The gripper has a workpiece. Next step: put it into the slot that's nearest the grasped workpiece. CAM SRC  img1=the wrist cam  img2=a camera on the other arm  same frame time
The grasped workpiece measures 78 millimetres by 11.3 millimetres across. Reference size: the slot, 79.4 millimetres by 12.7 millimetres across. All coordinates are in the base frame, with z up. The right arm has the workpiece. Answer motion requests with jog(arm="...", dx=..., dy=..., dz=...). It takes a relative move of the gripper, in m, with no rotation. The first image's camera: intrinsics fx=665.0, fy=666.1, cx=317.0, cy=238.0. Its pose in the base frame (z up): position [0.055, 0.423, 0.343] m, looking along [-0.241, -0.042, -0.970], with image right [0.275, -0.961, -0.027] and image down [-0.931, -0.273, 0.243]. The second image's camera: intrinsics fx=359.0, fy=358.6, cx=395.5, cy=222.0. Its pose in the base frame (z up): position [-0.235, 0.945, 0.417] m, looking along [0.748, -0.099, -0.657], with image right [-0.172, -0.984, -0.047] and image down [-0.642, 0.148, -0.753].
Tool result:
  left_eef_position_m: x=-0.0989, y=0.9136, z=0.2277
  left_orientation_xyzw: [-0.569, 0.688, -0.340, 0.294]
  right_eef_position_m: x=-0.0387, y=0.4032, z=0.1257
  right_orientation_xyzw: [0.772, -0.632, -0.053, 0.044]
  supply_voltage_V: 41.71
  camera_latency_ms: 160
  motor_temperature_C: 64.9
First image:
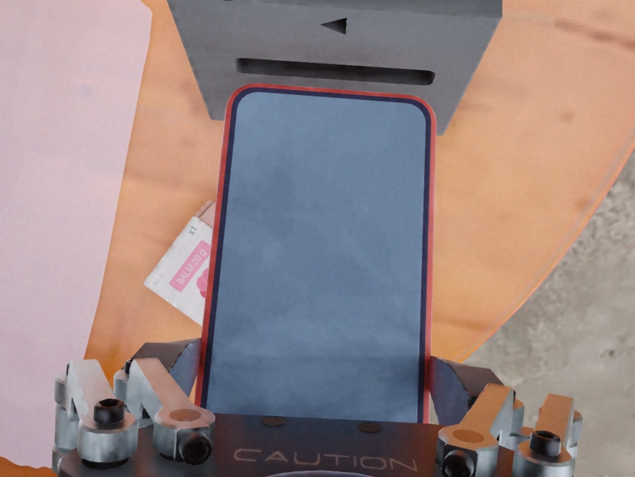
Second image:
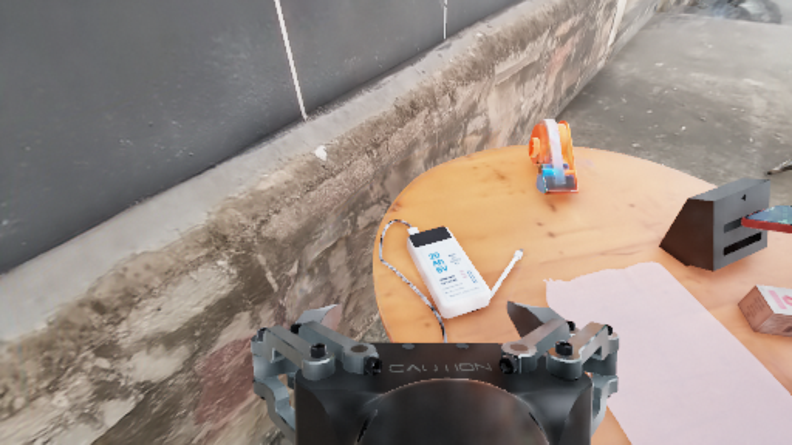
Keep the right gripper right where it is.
jog(arm="right", dx=0.0000, dy=0.0000, dz=0.0000)
